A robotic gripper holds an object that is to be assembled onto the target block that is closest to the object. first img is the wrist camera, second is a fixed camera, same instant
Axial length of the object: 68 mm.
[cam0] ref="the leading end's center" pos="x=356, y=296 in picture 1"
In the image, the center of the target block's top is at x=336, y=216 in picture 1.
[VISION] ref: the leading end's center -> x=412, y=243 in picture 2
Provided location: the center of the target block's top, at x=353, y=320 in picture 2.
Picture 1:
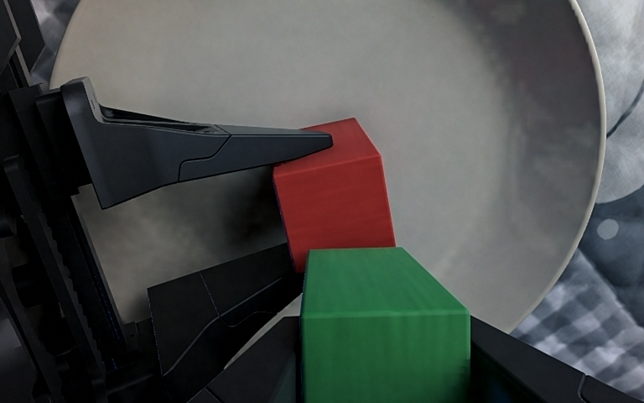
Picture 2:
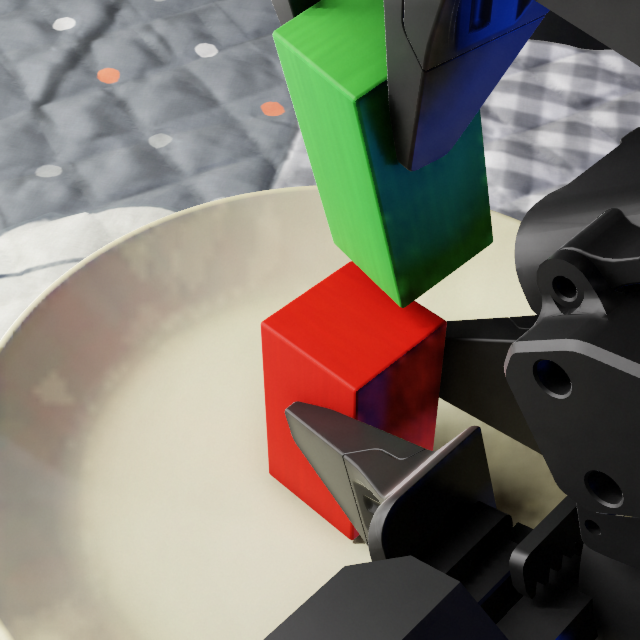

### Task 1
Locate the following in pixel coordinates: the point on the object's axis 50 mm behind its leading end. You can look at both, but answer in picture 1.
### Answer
x=375, y=357
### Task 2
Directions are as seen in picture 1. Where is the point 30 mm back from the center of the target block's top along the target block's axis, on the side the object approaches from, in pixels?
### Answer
x=346, y=261
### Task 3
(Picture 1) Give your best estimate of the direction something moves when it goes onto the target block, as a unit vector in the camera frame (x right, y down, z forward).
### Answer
[-0.05, -0.33, 0.94]
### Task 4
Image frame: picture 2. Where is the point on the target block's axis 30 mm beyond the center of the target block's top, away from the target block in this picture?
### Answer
x=358, y=222
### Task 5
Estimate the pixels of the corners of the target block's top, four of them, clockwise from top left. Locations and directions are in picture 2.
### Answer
x=257, y=320, x=351, y=257, x=449, y=320, x=356, y=392
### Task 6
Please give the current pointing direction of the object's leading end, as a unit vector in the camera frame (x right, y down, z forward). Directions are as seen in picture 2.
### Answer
[0.19, 0.55, 0.81]
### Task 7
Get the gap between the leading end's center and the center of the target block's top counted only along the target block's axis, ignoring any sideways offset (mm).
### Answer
10.7 mm
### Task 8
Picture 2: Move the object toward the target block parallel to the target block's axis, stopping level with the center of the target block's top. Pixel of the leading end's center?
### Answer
x=409, y=275
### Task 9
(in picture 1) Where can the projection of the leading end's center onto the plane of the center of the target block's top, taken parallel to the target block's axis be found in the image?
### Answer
x=352, y=278
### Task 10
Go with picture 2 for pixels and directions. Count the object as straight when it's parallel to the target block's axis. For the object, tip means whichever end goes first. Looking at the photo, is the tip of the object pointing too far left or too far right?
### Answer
It's pointing too far right.
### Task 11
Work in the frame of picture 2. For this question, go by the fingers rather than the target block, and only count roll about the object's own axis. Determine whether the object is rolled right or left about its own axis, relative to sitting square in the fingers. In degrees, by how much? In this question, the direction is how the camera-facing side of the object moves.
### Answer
Left, 1°
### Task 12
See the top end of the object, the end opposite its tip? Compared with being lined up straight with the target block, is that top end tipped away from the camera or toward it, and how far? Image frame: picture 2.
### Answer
Toward the camera, 12 degrees.
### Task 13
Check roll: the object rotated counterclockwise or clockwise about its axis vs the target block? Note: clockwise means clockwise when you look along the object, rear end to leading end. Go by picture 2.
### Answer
Clockwise
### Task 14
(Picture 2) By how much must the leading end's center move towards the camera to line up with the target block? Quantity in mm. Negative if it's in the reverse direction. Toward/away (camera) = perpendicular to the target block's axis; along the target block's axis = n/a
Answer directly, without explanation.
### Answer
17.1
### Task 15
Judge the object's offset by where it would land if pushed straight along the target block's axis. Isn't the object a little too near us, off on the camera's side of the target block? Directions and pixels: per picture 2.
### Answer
No
